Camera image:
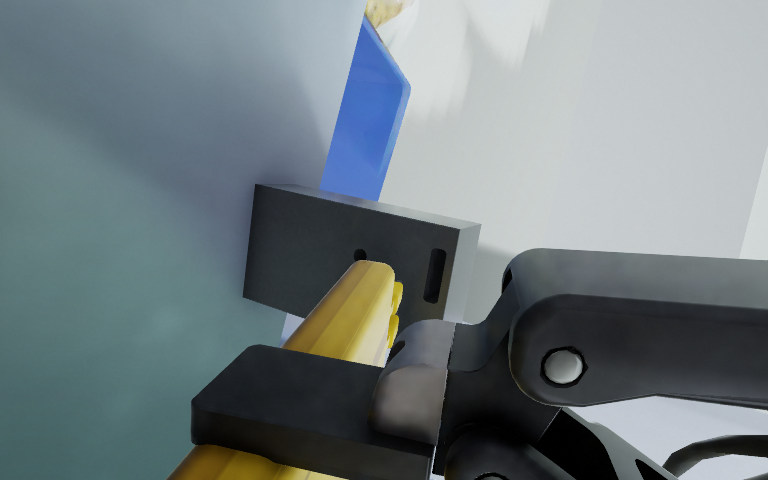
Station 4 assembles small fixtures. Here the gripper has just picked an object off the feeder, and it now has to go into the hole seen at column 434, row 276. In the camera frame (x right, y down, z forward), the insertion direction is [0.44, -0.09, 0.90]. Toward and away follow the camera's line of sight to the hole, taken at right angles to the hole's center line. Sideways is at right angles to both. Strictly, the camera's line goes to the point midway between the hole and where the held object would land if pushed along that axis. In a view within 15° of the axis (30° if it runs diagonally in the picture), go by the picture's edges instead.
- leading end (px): (396, 302)
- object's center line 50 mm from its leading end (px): (378, 346)
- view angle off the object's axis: 21°
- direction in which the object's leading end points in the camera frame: [0.17, -0.21, 0.96]
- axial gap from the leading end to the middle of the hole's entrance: 11.5 mm
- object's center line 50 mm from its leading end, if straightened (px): (344, 329)
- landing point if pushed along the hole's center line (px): (406, 297)

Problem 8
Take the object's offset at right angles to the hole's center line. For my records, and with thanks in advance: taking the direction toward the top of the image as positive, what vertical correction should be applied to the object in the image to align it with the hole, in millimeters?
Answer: +3.4 mm

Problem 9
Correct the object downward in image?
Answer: No

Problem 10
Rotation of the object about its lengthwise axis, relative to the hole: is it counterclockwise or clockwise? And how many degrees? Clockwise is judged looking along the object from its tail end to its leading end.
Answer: counterclockwise, 2°

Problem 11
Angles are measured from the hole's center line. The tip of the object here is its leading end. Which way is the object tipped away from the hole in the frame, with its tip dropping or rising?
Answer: rising

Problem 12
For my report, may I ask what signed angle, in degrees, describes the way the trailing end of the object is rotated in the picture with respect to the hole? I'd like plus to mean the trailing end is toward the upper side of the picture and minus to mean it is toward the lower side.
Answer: -13°

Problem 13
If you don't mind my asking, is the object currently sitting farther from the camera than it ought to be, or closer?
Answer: farther

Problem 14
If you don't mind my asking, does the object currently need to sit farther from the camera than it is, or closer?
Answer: closer

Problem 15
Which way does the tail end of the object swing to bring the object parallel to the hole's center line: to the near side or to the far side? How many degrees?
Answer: far side, 11°
